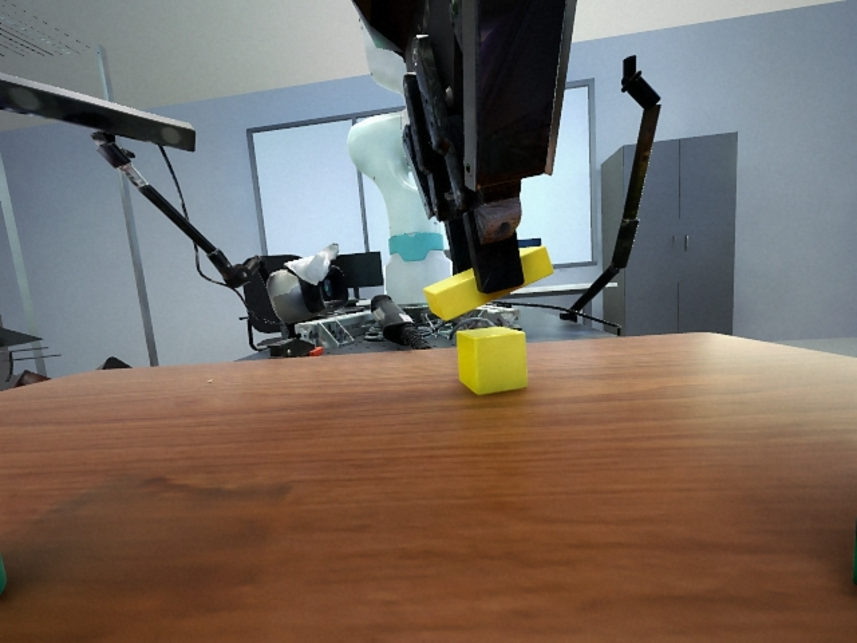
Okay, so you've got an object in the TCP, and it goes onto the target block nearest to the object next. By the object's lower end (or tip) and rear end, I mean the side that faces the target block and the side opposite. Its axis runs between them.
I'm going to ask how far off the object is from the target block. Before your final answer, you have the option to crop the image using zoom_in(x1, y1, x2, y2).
zoom_in(400, 230, 570, 400)
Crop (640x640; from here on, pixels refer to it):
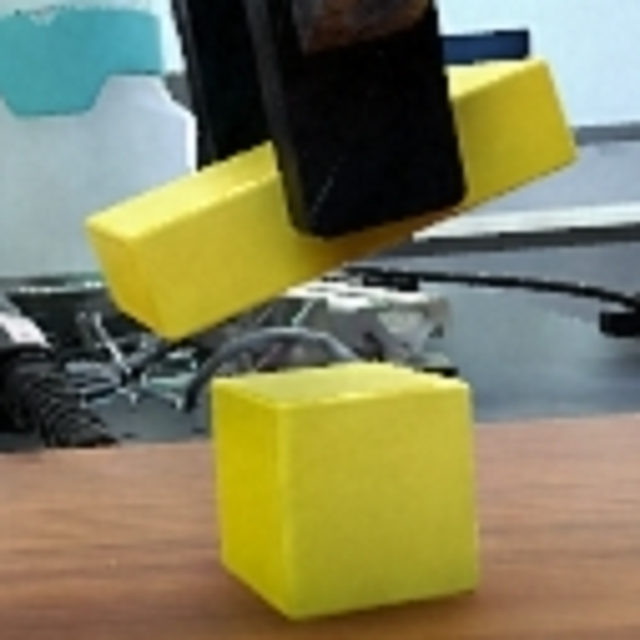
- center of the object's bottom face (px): (337, 241)
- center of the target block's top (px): (332, 379)
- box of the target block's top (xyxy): [205, 359, 477, 403]
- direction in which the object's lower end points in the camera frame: [0.36, 0.90, 0.24]
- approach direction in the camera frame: [0.08, 0.99, 0.11]
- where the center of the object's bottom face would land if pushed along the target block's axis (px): (345, 383)
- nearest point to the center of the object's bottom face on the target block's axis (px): (325, 240)
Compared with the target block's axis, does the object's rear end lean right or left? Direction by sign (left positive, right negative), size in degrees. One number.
15
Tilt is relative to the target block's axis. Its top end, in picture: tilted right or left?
left
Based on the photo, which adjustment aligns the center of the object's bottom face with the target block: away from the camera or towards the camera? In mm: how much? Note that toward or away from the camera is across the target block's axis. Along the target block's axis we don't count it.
Unclear from this view: somewhere between 10.0 mm towards and 11.0 mm away. A closer look or another angle would help.
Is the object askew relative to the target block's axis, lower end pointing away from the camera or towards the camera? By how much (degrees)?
away, 12°
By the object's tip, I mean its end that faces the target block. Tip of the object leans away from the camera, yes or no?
Yes
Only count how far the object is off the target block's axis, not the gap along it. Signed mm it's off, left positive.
-1.7 mm
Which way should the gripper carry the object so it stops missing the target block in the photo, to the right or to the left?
It should carry it to the left.
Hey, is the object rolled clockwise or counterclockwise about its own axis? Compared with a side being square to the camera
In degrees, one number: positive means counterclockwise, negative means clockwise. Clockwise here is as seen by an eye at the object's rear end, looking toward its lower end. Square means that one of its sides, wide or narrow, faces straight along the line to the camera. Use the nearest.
20
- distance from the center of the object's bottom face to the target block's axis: 5.1 mm
